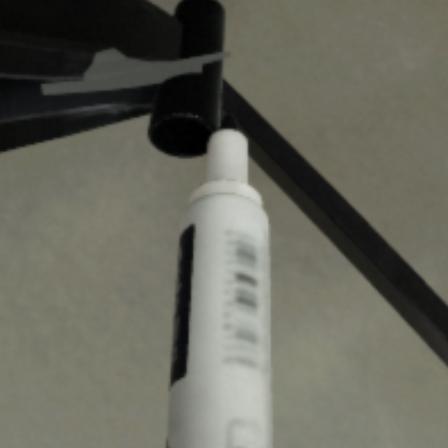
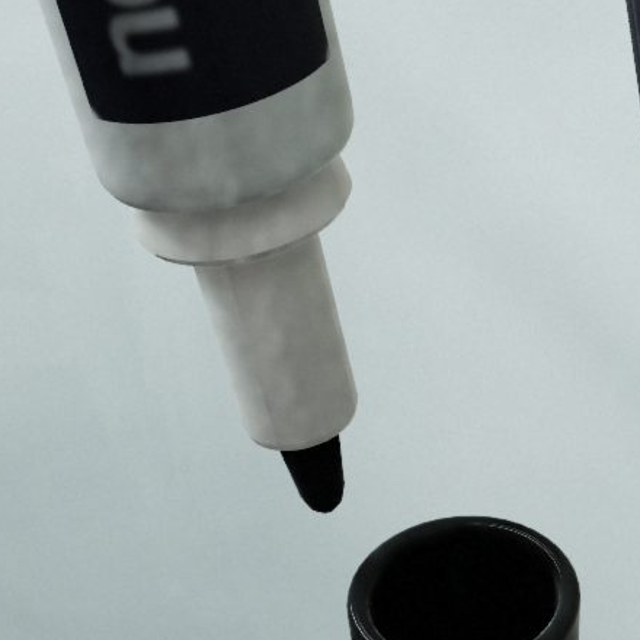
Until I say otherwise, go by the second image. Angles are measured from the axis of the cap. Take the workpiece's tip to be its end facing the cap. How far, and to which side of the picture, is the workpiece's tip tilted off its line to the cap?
8° to the right

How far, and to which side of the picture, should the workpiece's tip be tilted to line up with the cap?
8° to the left

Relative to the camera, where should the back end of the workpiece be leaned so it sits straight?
Toward the camera

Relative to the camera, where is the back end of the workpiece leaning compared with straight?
Away from the camera

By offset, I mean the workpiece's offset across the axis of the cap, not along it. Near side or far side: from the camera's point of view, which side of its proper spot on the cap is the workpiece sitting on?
Far side

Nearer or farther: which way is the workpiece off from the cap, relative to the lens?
Farther

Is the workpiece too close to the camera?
No.

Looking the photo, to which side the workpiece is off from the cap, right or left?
Left

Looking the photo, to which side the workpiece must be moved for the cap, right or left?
Right
